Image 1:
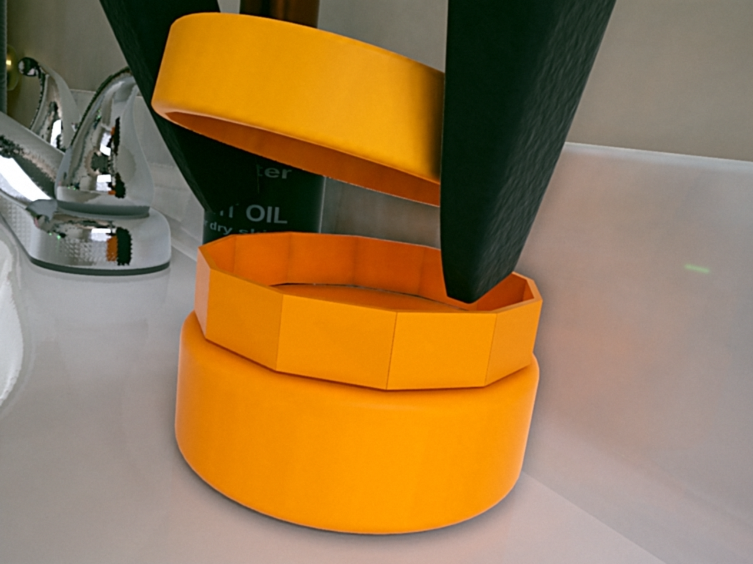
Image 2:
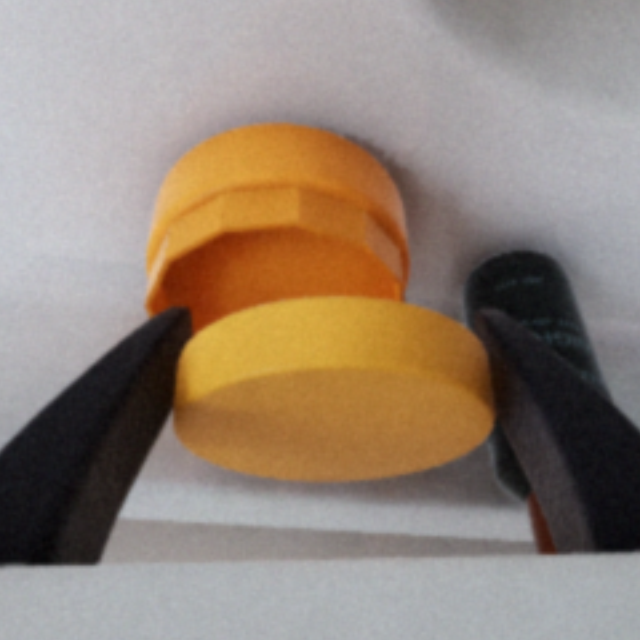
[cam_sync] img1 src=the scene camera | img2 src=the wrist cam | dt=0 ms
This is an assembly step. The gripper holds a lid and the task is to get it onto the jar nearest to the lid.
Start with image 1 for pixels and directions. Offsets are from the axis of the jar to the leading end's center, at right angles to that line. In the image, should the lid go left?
No

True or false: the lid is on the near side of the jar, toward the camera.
False

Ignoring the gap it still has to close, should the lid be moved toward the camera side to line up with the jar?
Yes

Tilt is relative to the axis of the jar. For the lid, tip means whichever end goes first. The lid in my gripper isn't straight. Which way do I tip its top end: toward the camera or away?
Toward the camera.

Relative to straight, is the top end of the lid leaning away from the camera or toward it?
It leans 8 degrees away from the camera.

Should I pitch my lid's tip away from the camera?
Yes.

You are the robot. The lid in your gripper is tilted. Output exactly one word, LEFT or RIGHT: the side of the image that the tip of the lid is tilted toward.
LEFT

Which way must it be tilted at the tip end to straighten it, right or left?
right

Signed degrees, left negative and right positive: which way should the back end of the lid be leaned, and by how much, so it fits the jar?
-9°
